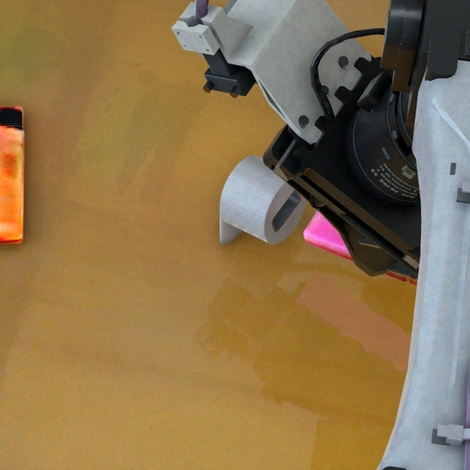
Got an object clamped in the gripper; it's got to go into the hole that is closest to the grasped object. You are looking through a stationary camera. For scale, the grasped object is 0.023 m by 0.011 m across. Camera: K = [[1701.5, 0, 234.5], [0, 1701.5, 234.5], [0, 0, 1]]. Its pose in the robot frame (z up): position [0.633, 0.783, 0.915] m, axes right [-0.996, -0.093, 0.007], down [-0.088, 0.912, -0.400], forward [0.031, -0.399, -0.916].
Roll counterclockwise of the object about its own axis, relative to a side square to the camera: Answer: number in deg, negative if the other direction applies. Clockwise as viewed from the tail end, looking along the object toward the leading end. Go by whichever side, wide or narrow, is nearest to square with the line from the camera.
-27
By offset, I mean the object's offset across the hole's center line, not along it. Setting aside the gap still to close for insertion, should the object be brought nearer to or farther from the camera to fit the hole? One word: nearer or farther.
nearer
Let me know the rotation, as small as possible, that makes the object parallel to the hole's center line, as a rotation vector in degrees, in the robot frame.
[0, 2, -4]
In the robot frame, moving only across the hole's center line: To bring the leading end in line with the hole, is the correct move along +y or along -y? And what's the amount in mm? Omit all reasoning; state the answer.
+y, 0.8 mm
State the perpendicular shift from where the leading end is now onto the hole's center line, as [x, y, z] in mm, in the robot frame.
[1.4, 0.8, 2.7]
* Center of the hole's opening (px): (286, 210)
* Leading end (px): (312, 222)
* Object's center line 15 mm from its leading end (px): (335, 231)
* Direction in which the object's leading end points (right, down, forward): [-0.84, -0.34, 0.42]
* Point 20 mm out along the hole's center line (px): (315, 224)
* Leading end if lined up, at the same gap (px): (310, 221)
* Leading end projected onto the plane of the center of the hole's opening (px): (288, 211)
